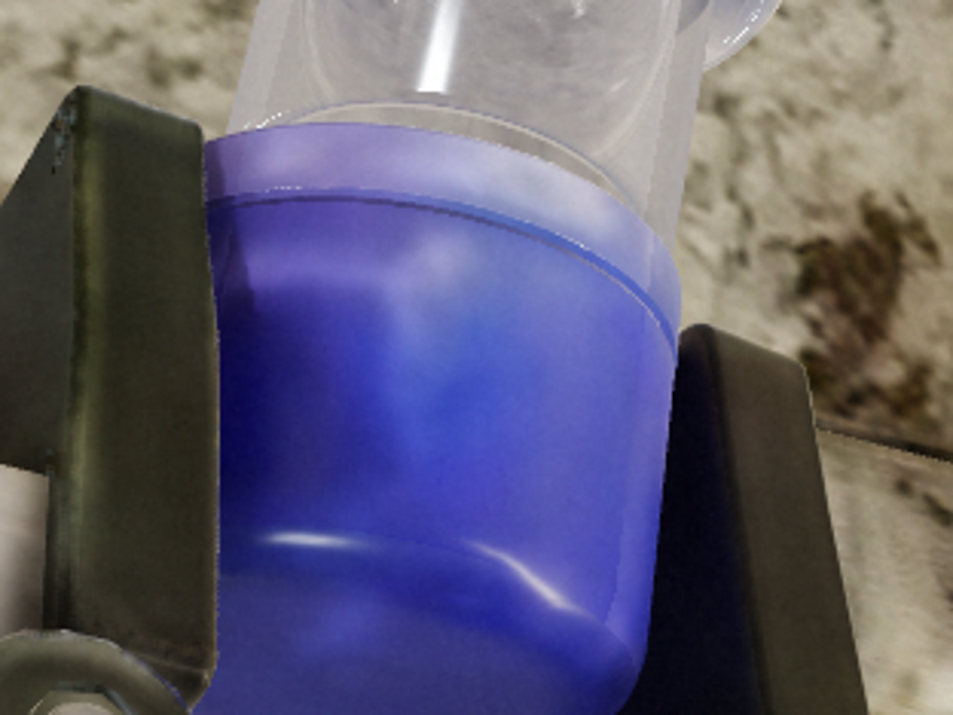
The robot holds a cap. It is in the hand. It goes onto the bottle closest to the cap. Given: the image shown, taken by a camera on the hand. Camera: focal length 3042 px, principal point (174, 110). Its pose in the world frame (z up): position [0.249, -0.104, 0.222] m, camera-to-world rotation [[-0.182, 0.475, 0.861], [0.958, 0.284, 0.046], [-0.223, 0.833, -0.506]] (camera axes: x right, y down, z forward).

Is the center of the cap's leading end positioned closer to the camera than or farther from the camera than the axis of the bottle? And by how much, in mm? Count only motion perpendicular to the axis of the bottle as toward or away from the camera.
Closer, 0.3 mm
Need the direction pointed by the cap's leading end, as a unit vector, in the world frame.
[0.01, -0.07, -1.00]
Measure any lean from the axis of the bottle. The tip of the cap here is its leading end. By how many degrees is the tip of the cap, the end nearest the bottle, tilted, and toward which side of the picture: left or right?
4° to the left
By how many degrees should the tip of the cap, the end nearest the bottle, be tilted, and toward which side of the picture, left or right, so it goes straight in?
4° to the right
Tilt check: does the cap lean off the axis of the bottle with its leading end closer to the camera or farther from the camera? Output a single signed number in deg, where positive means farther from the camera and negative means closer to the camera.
0
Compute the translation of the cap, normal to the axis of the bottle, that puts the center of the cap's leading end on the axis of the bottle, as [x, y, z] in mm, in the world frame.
[0.0, 1.9, 0.0]
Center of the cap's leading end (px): (396, 268)
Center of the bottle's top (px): (442, 216)
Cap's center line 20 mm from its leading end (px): (349, 612)
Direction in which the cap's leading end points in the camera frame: [0.16, -0.85, 0.51]
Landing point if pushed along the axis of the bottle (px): (409, 206)
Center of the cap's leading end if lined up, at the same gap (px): (429, 278)
